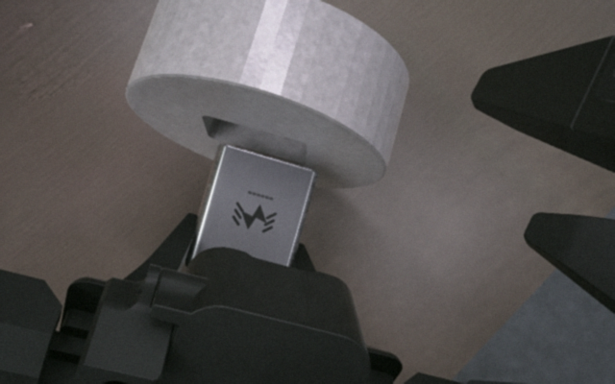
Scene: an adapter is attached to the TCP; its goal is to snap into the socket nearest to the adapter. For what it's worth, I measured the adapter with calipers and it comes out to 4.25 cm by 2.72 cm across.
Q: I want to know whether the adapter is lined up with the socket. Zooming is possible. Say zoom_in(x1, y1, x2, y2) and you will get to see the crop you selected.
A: zoom_in(170, 70, 430, 330)
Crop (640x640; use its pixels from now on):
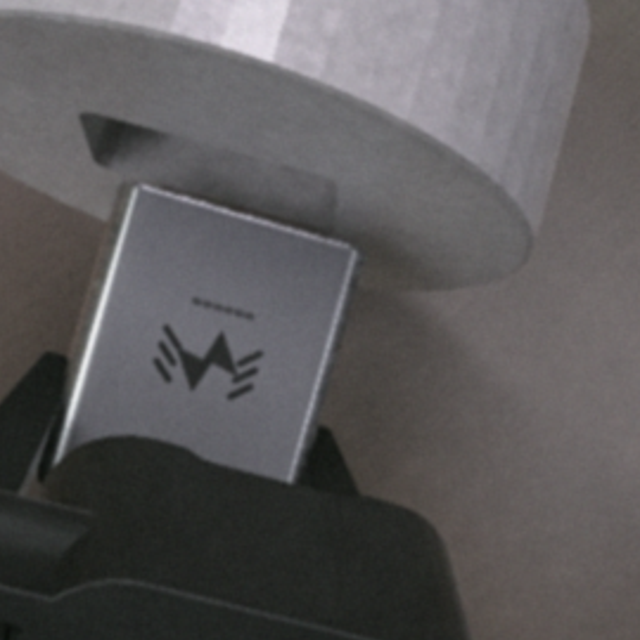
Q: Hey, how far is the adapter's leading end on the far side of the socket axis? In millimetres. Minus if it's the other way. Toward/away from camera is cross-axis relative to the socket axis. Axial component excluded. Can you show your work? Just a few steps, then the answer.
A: Leading end at (241, 215), socket at (210, 172)
Gap along the axis ≈ 4.9 mm
Pushed straight in, it lands at (249, 189)
Its miss has a component of 4.7 px further from the camera
Scale that way ≈ 1.72 px/mm
Offset = 4.7 / 1.72 = 2.7 mm
So: +2.7
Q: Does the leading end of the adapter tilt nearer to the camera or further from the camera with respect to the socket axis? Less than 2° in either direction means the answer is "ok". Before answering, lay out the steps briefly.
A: If it were straight, the adapter would be seen about 74° from end-on
It's seen about 88° from end-on
Its tail end leans 88 - 74 = 14° further from the camera, so its leading end points nearer to the camera
So: Nearer
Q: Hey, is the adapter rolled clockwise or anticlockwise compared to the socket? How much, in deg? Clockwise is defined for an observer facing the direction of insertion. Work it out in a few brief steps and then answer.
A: Across its leading end, its midline runs from (121, 180) to (358, 249)
Matched to the socket, that would run from (122, 181) to (360, 249)
So it's rolled about 12° clockwise
So: Clockwise, 12°
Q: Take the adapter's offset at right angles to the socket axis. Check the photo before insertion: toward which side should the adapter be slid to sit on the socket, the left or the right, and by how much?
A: The left, 7.1 mm
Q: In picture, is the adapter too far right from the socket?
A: Yes
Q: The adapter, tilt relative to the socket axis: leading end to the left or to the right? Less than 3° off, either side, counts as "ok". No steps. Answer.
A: ok
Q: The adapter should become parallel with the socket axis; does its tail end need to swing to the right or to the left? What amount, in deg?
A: Left, 1°
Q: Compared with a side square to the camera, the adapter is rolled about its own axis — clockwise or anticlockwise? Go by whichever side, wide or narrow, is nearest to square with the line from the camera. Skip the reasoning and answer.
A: Clockwise
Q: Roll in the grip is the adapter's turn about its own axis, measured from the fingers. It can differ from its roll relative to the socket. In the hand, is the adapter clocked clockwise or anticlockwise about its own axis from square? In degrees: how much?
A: Anticlockwise, 1°
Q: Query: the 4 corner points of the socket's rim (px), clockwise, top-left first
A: (76, 108), (338, 179), (333, 231), (95, 165)
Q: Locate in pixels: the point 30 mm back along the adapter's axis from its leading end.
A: (192, 383)
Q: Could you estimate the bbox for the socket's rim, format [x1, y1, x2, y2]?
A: [76, 108, 338, 231]
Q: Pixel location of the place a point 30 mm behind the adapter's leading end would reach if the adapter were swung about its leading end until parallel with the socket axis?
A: (190, 379)
